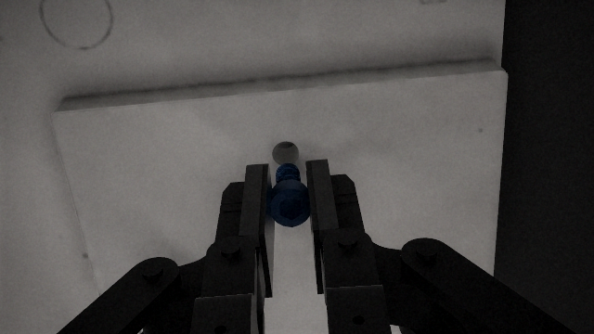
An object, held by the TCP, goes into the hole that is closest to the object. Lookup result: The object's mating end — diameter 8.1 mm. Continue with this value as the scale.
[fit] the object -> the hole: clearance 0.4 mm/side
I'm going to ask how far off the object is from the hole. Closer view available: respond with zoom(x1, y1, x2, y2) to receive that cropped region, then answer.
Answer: zoom(220, 120, 350, 250)
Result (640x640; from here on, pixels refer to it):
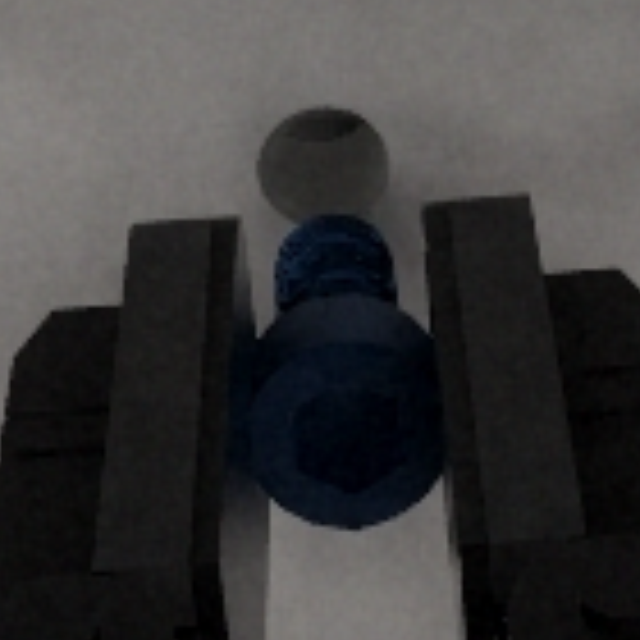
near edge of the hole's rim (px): [319, 109]
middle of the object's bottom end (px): [333, 266]
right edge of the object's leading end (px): [393, 261]
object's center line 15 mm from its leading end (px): [341, 351]
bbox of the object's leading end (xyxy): [274, 210, 393, 321]
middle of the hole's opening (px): [324, 168]
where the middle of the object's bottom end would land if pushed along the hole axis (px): [332, 244]
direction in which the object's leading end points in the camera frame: [-0.05, -0.36, 0.93]
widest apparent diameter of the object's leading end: 120 px
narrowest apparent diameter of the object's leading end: 109 px
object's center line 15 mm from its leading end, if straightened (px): [342, 370]

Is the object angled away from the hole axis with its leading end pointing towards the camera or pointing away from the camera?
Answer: away

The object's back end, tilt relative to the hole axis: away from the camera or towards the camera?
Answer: towards

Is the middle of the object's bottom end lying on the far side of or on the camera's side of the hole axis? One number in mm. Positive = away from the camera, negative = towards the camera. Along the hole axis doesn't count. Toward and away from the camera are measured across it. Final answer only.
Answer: 6

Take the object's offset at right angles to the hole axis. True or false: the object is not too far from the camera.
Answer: False
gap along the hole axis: 3 mm
